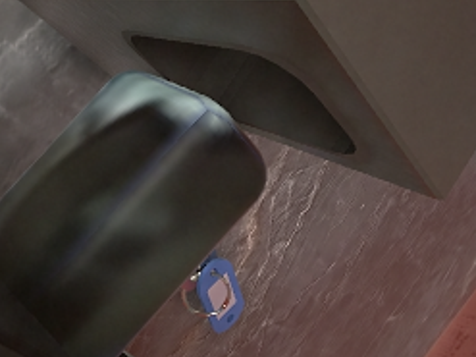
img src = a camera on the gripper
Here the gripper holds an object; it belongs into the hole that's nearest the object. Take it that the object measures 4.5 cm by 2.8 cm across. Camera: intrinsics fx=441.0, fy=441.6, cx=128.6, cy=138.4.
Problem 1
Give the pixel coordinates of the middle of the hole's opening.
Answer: (228, 90)
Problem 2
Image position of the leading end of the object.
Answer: (199, 108)
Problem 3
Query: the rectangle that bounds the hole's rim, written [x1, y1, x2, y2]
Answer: [130, 35, 353, 153]
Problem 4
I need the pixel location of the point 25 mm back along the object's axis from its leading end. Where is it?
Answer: (123, 191)
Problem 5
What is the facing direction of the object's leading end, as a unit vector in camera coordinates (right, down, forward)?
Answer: [0.67, -0.74, 0.03]
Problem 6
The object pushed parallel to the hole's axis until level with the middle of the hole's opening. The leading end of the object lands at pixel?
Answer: (210, 91)
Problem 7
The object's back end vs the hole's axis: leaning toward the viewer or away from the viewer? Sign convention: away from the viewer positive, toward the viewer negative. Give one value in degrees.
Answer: 0
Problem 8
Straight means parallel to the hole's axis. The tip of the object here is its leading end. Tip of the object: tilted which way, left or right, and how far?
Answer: 9° to the right
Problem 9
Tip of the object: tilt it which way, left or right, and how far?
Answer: 9° to the left
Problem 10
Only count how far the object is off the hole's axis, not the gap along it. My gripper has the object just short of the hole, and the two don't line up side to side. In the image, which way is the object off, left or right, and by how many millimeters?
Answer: Left, 3 mm
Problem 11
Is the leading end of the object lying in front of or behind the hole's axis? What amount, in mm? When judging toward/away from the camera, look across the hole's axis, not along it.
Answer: 9 mm behind
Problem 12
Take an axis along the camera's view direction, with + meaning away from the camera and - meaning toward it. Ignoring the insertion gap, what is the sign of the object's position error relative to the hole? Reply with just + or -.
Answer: +
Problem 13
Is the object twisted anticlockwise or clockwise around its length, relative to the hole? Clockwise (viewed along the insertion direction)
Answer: Anticlockwise
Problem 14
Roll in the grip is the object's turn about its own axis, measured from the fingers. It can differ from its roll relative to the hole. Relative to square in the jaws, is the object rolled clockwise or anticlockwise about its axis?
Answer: Clockwise
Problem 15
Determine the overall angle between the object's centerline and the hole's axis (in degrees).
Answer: 9
